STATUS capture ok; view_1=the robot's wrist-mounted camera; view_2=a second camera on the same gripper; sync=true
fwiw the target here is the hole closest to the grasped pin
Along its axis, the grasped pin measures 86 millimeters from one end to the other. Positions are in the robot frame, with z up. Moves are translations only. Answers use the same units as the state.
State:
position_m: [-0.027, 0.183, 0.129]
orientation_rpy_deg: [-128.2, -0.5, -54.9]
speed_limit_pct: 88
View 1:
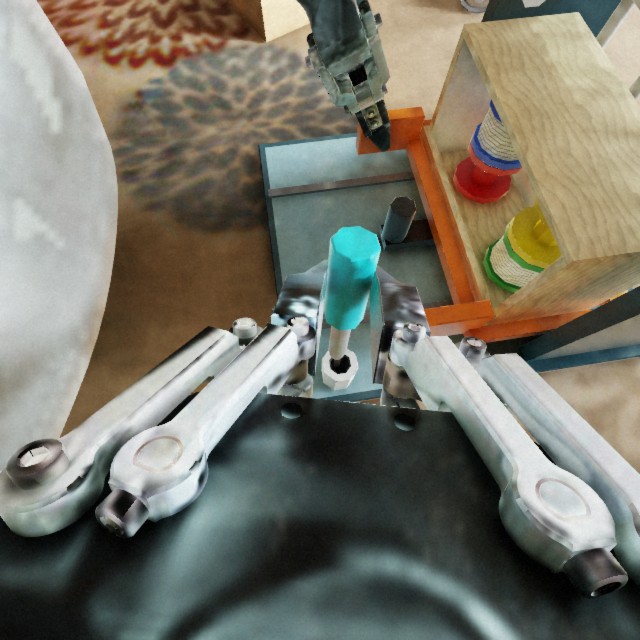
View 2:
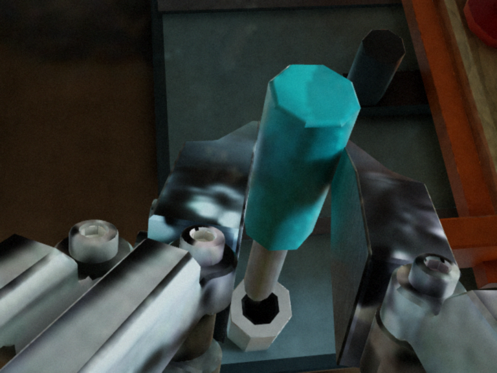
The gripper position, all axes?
[-0.027, 0.183, 0.129]
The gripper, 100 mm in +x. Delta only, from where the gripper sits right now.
[0.100, 0.000, 0.000]
